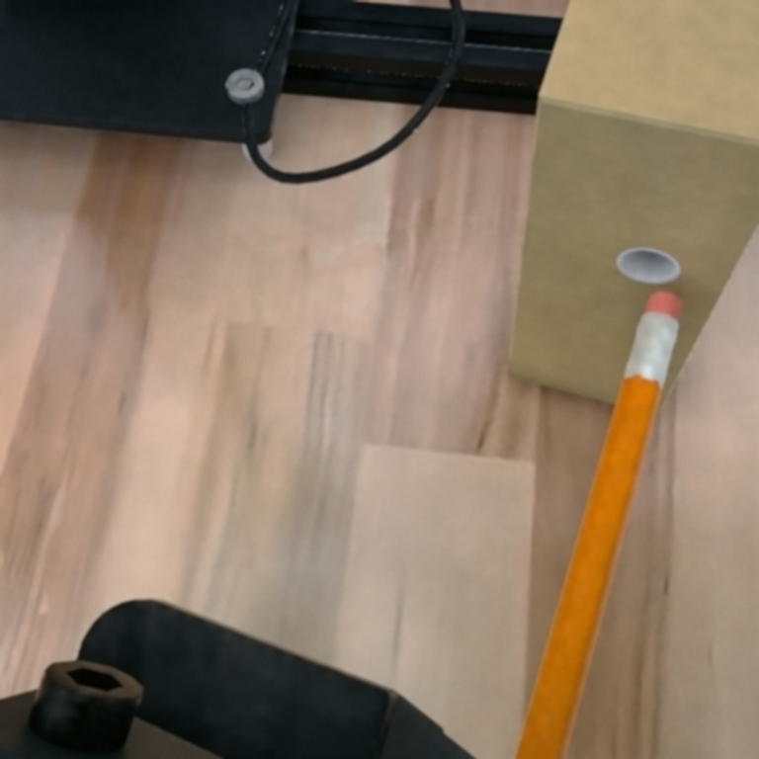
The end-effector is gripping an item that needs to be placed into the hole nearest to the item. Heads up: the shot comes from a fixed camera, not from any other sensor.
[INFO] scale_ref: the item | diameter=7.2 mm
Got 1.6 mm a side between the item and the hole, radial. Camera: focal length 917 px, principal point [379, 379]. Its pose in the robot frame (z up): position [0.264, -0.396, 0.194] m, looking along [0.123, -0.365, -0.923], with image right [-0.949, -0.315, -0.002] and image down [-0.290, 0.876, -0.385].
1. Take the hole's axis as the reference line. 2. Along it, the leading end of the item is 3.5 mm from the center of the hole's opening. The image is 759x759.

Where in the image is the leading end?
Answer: [666, 298]

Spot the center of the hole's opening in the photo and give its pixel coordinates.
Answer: [648, 266]

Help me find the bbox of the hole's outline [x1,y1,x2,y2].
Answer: [619, 250, 676, 282]

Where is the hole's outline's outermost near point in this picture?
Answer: [651, 251]

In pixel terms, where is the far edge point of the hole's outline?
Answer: [644, 281]

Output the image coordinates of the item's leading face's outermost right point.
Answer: [682, 302]

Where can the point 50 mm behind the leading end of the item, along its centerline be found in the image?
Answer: [599, 541]

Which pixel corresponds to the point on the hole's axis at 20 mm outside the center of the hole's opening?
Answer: [625, 358]

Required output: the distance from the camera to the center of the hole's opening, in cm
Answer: 18.1 cm

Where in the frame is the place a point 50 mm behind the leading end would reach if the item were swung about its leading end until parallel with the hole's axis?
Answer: [607, 547]

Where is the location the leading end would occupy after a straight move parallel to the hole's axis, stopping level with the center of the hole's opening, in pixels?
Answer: [669, 283]

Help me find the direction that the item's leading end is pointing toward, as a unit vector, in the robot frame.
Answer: [-0.03, -1.00, -0.03]

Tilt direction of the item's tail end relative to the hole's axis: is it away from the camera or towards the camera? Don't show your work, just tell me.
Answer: Towards

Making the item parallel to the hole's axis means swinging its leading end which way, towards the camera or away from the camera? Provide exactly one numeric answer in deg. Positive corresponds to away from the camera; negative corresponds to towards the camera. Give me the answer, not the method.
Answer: -2

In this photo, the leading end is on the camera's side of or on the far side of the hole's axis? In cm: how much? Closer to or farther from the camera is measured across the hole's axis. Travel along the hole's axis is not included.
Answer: Far side, 0.4 cm

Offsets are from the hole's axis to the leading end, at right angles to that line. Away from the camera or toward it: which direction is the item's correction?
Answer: Toward the camera.

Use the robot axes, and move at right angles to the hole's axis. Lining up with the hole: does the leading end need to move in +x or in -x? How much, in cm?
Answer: +x, 0.5 cm

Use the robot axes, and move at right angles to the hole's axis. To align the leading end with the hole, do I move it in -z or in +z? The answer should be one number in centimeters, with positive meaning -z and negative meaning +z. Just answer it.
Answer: -0.4

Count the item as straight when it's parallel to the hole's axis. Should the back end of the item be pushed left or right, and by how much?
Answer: Right, 2°

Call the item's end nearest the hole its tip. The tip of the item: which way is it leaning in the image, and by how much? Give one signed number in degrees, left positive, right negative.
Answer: -2°
